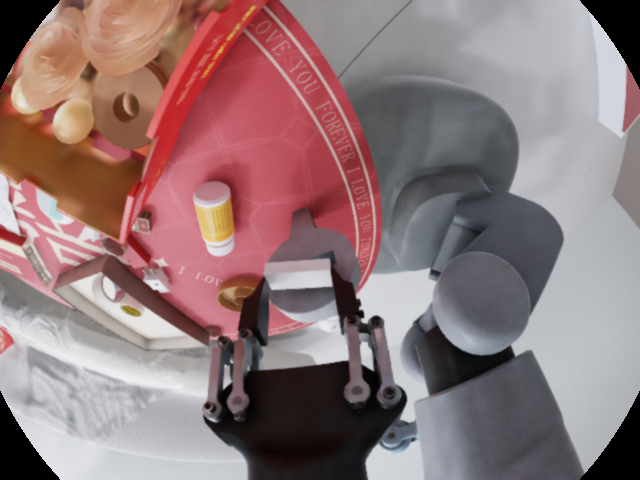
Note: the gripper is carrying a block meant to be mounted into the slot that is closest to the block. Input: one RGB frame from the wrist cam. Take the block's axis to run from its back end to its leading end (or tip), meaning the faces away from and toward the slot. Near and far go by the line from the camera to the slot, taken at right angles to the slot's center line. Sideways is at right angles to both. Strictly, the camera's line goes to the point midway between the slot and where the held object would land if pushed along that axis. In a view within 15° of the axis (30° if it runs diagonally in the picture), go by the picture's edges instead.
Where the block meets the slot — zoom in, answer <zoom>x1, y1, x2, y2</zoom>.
<zoom>250, 210, 380, 340</zoom>
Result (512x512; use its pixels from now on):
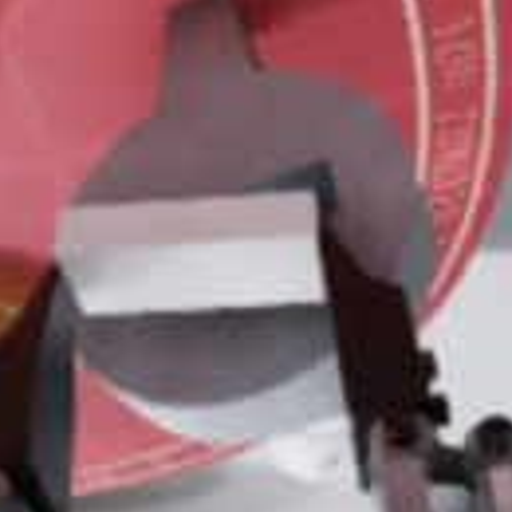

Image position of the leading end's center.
x=204, y=287

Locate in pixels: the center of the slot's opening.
x=220, y=222

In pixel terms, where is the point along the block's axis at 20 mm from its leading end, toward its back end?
x=185, y=228

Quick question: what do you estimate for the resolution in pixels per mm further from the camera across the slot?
3.4

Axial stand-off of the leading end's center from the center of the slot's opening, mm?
6.5 mm

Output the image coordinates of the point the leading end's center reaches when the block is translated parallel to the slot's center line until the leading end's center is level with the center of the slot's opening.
x=216, y=302

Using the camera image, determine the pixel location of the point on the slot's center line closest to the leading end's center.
x=208, y=206

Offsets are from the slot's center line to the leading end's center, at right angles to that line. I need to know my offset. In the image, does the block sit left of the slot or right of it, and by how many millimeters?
Left of it, 11.5 mm

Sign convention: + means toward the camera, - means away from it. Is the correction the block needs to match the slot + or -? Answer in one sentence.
The correction is -.

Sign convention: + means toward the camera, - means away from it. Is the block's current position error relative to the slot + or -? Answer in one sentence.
The error is +.

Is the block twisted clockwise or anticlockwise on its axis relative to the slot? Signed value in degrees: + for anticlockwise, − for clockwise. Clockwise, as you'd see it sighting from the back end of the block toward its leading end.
-7

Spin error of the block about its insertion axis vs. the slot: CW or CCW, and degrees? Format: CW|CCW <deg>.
CW 7

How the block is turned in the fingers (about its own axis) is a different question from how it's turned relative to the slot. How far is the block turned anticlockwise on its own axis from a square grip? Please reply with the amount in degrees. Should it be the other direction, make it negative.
-7

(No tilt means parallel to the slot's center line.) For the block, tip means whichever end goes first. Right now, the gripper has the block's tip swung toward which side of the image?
Left

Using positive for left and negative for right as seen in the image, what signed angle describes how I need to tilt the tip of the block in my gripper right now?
-14°
